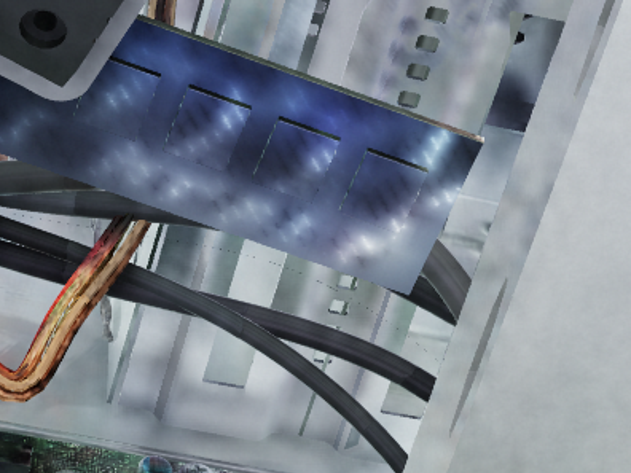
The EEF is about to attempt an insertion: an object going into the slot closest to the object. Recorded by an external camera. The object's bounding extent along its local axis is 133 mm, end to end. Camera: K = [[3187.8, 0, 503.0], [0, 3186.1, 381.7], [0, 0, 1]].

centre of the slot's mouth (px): (477, 358)
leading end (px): (445, 217)
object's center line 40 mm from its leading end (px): (188, 127)
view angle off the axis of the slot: 78°
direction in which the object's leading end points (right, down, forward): [0.93, 0.32, 0.21]
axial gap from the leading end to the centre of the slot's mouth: 8.7 mm
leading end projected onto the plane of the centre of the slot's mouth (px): (502, 229)
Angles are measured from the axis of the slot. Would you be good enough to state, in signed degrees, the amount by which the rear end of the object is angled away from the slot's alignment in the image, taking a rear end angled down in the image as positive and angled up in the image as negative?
-8°
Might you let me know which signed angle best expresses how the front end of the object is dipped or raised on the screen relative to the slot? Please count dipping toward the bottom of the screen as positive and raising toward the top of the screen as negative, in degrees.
+8°
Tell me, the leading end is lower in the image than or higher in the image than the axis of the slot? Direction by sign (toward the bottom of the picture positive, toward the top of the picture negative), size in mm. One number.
-19.4
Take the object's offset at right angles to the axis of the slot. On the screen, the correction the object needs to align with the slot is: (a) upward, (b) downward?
(b) downward
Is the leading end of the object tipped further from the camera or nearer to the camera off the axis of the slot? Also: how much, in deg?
nearer, 1°
